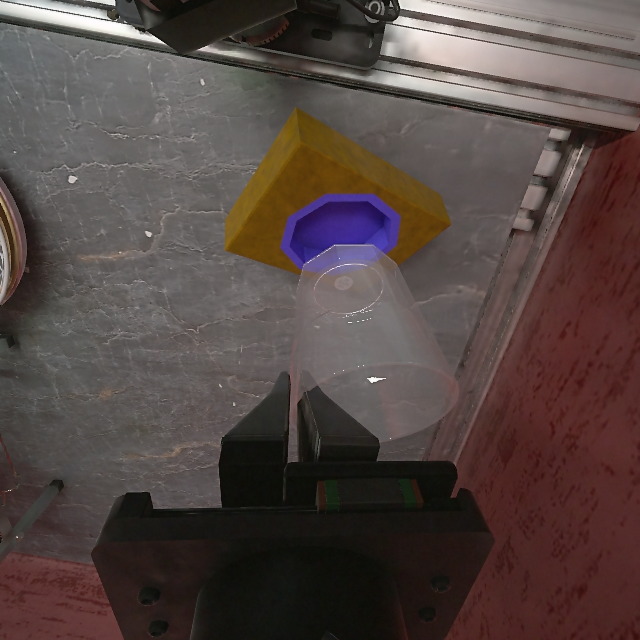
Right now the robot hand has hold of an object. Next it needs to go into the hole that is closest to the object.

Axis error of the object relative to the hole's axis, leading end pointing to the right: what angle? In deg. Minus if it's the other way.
-1
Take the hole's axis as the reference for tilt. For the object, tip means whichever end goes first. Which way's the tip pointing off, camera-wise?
Away from the camera.
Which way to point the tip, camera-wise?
Toward the camera.
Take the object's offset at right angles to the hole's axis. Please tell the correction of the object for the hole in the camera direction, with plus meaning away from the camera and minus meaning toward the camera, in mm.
+4.3 mm
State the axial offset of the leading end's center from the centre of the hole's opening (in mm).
39.4 mm
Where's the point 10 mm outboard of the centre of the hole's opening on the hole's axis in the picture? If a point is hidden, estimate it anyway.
(342, 250)
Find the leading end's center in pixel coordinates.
(347, 282)
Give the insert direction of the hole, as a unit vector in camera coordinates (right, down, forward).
[-0.10, -0.87, 0.49]
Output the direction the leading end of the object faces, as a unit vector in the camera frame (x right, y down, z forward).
[-0.10, -0.76, 0.65]
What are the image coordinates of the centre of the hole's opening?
(341, 239)
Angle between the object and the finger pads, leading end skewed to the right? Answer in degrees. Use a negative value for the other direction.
-3
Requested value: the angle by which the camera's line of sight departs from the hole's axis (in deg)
49 degrees
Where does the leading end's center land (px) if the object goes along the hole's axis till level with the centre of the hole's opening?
(339, 235)
